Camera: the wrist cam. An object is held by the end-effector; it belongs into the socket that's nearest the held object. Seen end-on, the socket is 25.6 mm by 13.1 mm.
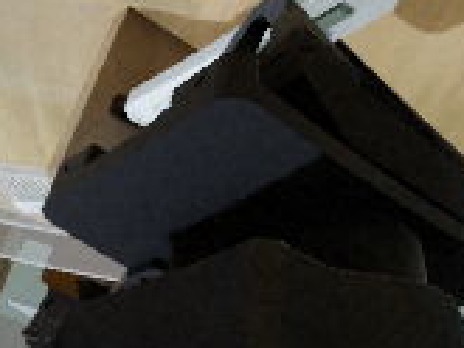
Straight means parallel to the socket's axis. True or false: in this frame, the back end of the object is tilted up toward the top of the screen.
False
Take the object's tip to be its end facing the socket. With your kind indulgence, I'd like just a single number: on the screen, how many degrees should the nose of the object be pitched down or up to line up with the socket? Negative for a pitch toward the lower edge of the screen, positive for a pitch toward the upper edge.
-3°
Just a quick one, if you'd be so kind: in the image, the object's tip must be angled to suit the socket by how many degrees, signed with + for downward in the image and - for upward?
+3°
